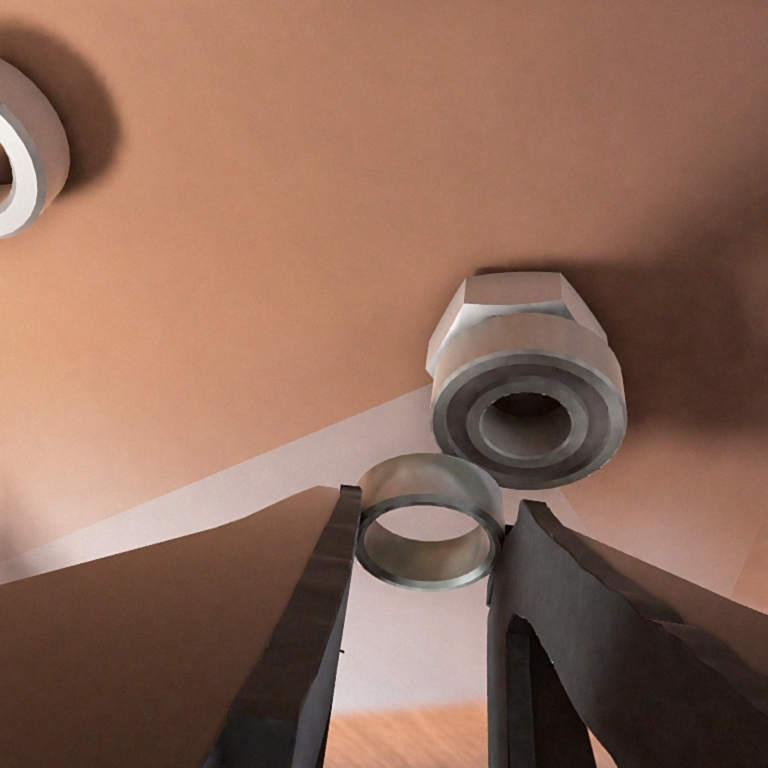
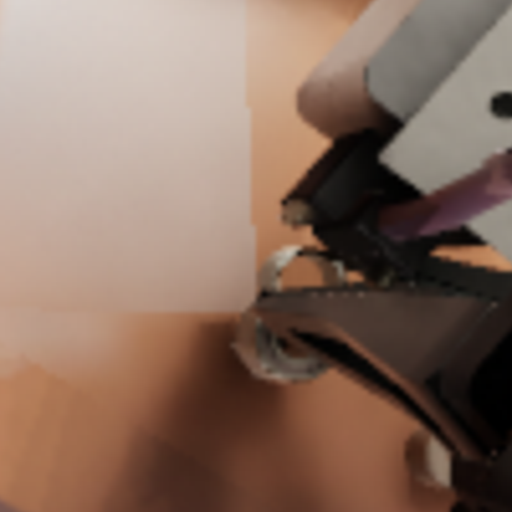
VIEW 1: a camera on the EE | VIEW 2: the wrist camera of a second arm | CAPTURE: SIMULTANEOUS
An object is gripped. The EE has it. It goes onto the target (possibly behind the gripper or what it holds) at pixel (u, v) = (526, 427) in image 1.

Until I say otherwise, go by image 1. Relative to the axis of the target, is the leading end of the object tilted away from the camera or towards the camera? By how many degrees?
1° towards
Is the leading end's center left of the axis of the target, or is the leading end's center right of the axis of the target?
Left
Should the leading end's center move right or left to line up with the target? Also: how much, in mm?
10.3 mm right
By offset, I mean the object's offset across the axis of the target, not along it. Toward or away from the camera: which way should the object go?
Toward the camera
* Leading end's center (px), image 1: (428, 500)
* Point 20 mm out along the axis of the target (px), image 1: (522, 576)
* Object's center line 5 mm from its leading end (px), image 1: (426, 534)
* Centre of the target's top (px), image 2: (298, 339)
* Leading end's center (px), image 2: (292, 282)
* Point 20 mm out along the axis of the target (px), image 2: (357, 337)
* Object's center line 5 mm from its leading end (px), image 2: (305, 282)
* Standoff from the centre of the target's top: 3.0 mm
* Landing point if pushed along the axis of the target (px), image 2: (284, 283)
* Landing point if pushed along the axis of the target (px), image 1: (430, 481)
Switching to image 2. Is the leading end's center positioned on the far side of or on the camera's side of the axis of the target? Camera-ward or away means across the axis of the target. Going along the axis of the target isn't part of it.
Camera's side
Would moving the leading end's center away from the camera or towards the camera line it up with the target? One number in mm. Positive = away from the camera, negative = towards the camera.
2.2
